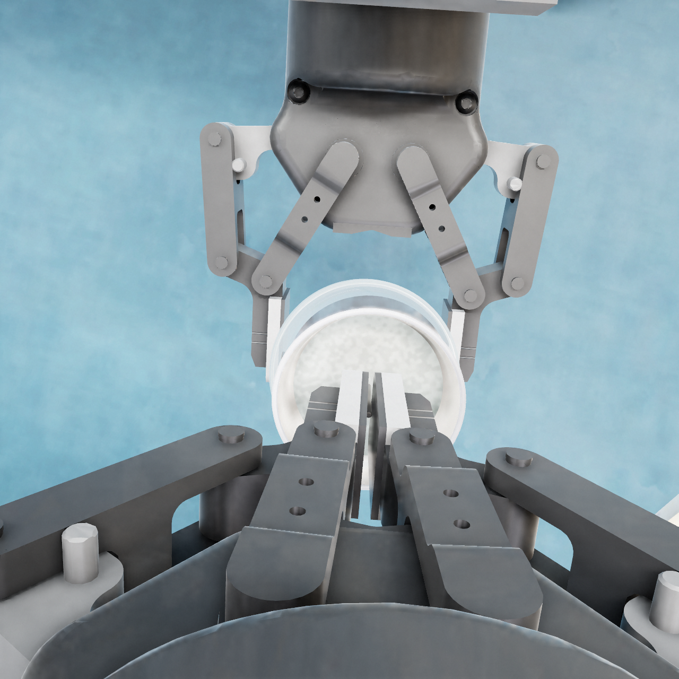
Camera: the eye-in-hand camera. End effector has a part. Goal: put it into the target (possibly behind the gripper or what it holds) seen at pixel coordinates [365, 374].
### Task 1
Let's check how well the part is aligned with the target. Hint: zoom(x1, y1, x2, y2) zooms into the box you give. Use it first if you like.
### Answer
zoom(270, 180, 570, 480)
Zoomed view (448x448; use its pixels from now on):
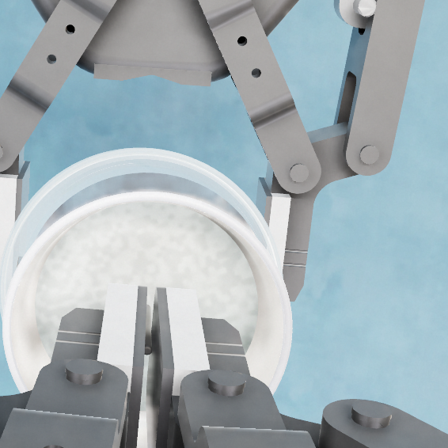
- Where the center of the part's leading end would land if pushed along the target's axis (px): (142, 291)
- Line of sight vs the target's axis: 1°
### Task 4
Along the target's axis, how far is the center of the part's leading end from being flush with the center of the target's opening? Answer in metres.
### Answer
Unclear from nearly end-on: roughly 0.0070 to 0.0320 m. A side view would help.
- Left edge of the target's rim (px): (16, 290)
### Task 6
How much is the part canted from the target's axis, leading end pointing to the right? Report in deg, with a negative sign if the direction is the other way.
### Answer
1
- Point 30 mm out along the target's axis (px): (145, 290)
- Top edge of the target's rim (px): (141, 165)
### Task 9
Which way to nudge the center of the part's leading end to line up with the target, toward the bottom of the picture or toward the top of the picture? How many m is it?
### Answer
0.0003 m up
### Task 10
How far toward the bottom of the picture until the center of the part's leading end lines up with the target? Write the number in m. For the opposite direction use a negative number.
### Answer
-0.0003
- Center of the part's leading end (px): (145, 291)
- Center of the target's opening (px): (141, 290)
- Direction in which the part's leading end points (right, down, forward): [0.03, -0.29, 0.96]
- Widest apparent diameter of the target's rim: 251 px
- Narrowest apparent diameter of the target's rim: 246 px
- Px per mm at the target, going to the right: 4.6
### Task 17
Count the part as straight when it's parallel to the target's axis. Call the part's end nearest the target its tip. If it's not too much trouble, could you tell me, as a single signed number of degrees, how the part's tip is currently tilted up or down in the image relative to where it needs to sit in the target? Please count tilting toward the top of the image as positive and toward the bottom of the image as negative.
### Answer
+19°
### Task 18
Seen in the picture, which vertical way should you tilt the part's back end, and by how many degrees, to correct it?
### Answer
Up, 19°
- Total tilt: 19°
